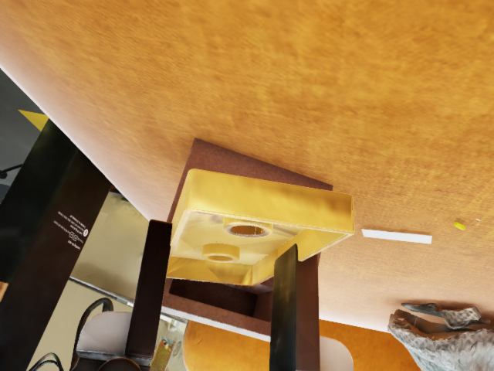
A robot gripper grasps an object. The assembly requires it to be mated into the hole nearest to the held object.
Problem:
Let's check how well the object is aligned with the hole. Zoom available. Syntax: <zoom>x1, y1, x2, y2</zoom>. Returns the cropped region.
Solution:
<zoom>30, 91, 310, 371</zoom>
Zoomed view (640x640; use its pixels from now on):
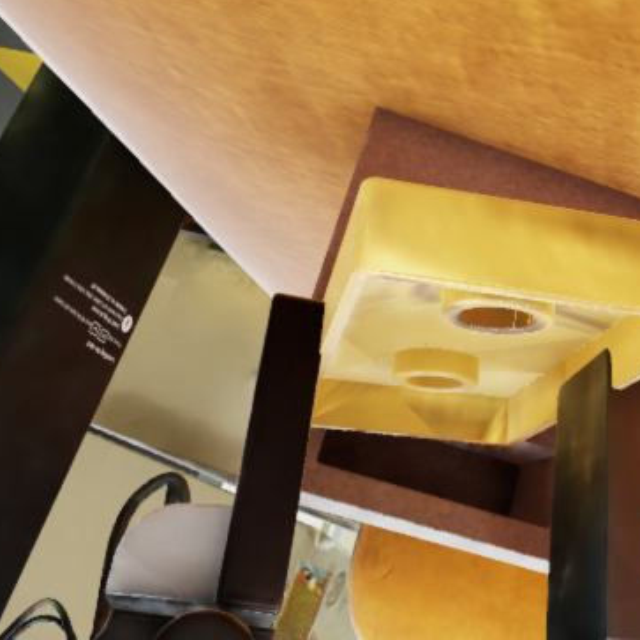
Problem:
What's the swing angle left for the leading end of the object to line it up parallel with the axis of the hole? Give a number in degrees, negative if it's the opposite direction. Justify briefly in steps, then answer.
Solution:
Leading end at (407, 409)
50 mm back along its center line: (471, 343)
If it were straight, that would be at (471, 360)
The difference has a component of 0.3 px left
At about 7.36 px/mm, that's 0.3 / 7.36 = 0.0 mm
Its rear end leans asin(0.0 / 50) = 0° that way
Answer: 0
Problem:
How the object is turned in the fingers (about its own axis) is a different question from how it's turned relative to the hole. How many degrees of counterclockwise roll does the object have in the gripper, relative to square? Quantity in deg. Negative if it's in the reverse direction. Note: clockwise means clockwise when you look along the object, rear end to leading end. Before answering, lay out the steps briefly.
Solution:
Across its leading end, its midline runs from (295, 397) to (513, 420)
Square in the fingers, that would run from (296, 393) to (513, 425)
So it's rolled about 2° counterclockwise
Answer: 2
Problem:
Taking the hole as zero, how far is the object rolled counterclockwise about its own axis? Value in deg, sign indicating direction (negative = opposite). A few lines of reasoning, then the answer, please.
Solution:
Across its leading end, its midline runs from (295, 397) to (513, 420)
Matched to the hole, that would run from (300, 377) to (511, 440)
So it's rolled about 10° counterclockwise
Answer: 10
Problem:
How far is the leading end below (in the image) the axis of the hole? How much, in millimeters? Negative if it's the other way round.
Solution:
-8.0
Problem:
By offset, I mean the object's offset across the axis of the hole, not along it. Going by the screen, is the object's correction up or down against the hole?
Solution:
The correction is down on the screen.
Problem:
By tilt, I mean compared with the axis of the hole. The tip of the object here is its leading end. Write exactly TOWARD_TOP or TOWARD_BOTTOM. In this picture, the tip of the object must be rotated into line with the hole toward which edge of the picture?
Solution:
TOWARD_TOP
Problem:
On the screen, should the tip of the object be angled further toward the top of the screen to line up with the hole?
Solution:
Yes
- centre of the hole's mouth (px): (445, 457)
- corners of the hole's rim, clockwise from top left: (339, 385), (566, 453), (549, 529), (315, 462)
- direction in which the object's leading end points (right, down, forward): [-0.25, 0.36, 0.90]
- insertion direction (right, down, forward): [-0.25, 0.31, 0.92]
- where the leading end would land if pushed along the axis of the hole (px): (404, 411)
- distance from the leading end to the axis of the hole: 11.1 mm
